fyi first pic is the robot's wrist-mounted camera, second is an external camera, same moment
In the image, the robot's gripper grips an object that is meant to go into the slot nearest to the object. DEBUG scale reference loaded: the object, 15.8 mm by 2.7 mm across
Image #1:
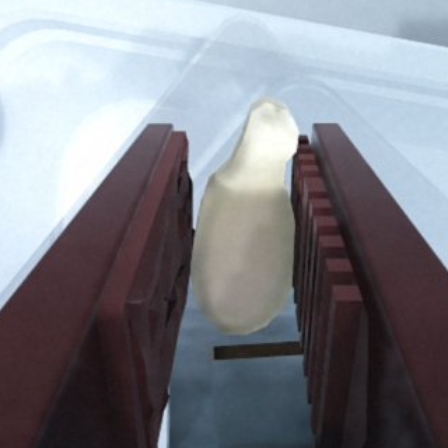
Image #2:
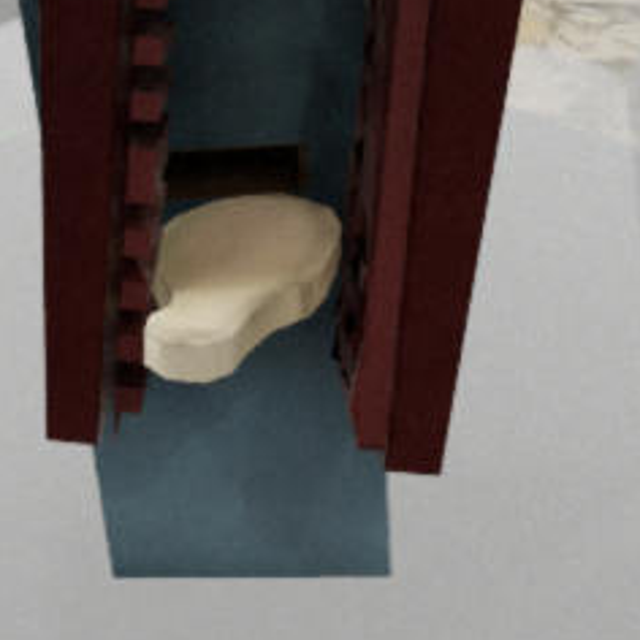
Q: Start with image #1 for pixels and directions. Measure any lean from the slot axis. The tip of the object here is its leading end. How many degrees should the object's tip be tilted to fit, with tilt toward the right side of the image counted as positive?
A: 7.6°
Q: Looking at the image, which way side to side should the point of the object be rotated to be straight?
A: Right
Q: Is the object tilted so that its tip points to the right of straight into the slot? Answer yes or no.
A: no
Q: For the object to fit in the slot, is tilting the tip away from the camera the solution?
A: No
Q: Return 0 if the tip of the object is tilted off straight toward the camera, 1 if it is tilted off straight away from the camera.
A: 1
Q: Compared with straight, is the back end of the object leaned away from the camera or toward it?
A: Toward the camera
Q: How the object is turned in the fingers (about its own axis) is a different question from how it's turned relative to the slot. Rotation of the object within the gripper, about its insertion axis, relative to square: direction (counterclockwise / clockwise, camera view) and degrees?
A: counterclockwise, 9.7°
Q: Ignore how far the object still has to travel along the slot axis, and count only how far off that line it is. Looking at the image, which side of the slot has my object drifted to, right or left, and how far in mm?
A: Left, 5.3 mm
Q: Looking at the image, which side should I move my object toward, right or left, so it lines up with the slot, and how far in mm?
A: Right, 5.3 mm
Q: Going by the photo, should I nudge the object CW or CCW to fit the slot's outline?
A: Nudge it 1.9° CW.
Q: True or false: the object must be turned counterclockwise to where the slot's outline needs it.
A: False
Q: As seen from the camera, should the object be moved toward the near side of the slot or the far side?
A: near
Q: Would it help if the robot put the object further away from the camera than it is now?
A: No
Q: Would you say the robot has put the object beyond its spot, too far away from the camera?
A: Yes
